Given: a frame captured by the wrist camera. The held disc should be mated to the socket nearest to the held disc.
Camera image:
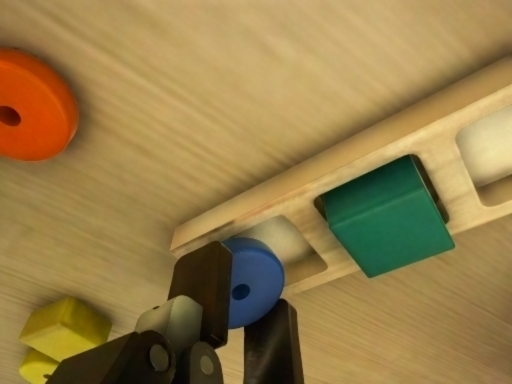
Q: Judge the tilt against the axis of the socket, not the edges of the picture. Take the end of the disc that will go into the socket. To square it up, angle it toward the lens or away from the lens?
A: Toward the lens

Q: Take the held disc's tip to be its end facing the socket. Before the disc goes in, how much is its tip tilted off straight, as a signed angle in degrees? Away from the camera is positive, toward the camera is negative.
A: +16°

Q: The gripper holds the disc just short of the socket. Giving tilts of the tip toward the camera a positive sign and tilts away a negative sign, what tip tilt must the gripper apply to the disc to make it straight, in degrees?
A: +16°

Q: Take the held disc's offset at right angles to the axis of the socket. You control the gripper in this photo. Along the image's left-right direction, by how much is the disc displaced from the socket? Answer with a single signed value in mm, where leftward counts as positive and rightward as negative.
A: +14.0 mm

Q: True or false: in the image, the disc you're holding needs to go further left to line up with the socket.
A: False

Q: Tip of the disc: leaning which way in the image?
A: Left

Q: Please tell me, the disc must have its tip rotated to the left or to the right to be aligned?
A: To the right.
